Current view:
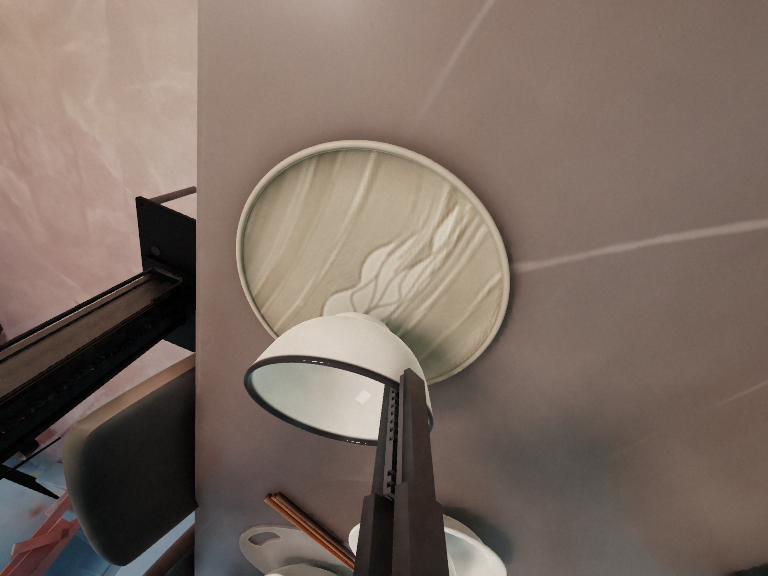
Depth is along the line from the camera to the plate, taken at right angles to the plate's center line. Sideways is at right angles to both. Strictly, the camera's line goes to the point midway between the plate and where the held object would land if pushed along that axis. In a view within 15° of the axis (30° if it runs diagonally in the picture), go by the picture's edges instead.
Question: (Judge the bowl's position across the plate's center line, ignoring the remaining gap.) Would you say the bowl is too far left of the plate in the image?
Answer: No
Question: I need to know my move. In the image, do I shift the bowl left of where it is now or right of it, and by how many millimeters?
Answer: Left of it, 10.4 mm
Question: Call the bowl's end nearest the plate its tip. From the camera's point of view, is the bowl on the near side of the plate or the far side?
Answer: The far side.
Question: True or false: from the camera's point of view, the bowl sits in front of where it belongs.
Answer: False
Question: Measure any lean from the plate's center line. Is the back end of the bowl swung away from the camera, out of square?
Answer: Yes
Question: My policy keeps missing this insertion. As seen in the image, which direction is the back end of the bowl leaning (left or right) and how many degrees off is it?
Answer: Right, 6.7 degrees
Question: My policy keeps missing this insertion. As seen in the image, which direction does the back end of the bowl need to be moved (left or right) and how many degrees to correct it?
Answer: Left, 6.7 degrees
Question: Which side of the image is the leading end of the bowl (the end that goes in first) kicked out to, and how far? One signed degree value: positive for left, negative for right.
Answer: 6.7°
